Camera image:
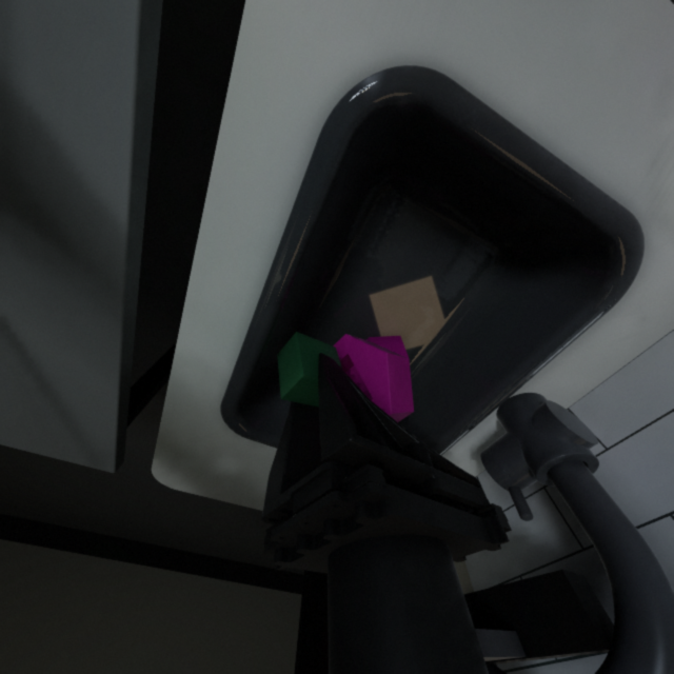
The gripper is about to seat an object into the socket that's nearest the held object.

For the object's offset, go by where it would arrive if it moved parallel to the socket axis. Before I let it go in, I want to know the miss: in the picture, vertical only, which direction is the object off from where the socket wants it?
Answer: Up

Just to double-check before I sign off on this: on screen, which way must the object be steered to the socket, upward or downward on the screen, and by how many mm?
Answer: Downward, 5.4 mm

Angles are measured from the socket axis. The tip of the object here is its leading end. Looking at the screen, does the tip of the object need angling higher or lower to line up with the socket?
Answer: Higher

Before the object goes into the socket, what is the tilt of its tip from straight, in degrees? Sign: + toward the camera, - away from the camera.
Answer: +13°

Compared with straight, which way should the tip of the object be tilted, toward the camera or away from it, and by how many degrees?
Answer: Away from the camera, 13°

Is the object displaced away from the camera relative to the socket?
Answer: Yes

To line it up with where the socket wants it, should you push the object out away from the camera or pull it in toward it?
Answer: Pull in
